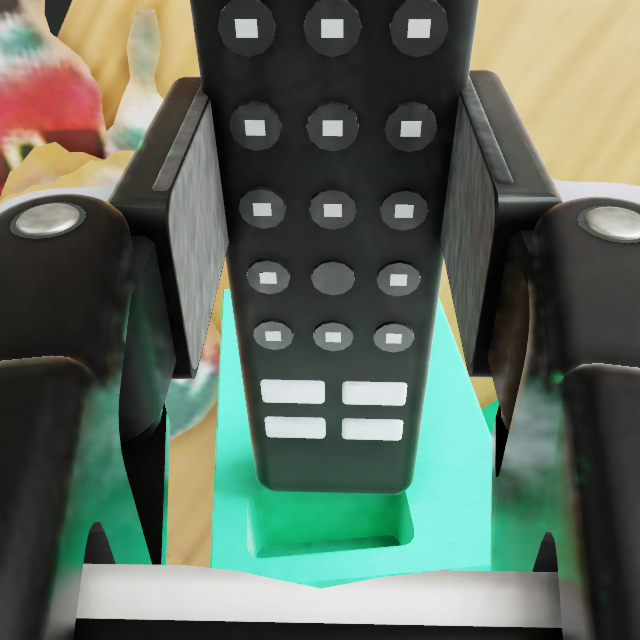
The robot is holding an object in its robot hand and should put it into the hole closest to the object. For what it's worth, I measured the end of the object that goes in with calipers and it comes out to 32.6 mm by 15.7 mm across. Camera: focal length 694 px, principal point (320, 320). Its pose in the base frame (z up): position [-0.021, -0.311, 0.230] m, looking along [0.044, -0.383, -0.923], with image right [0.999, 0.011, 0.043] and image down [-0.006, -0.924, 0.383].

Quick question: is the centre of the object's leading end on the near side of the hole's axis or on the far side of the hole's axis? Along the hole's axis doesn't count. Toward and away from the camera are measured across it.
far side
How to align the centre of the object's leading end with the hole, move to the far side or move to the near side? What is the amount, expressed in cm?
near side, 1.1 cm
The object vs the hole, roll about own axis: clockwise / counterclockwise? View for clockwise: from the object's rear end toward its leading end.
clockwise
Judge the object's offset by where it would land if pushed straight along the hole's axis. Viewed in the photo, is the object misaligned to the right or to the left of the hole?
Right
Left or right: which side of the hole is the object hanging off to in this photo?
right
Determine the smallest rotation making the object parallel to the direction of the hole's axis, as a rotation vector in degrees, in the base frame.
[-6, 0, 1]
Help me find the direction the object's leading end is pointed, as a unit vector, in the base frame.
[0.04, -0.93, -0.36]
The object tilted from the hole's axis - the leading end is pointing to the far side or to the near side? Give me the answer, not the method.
far side
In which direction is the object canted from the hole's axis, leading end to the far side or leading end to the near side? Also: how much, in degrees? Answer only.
far side, 6°
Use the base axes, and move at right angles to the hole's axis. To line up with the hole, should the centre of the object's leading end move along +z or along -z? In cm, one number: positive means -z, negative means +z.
-1.1
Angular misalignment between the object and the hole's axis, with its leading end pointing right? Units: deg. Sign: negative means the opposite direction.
-1
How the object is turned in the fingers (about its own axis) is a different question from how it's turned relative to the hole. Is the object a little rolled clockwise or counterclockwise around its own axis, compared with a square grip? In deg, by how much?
clockwise, 1°
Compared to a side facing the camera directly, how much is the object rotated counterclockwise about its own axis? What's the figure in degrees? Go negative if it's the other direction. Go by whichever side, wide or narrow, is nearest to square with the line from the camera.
-2
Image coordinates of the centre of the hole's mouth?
(328, 516)
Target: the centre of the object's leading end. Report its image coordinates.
(335, 467)
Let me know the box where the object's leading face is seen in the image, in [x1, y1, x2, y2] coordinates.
[262, 437, 406, 499]
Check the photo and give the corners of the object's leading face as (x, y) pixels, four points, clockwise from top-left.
(269, 437), (403, 440), (406, 499), (262, 495)
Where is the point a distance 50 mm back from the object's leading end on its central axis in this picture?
(334, 291)
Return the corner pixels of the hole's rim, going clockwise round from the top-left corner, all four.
(246, 491), (402, 477), (417, 544), (247, 559)
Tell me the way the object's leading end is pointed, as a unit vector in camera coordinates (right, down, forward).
[0.02, 0.73, 0.69]
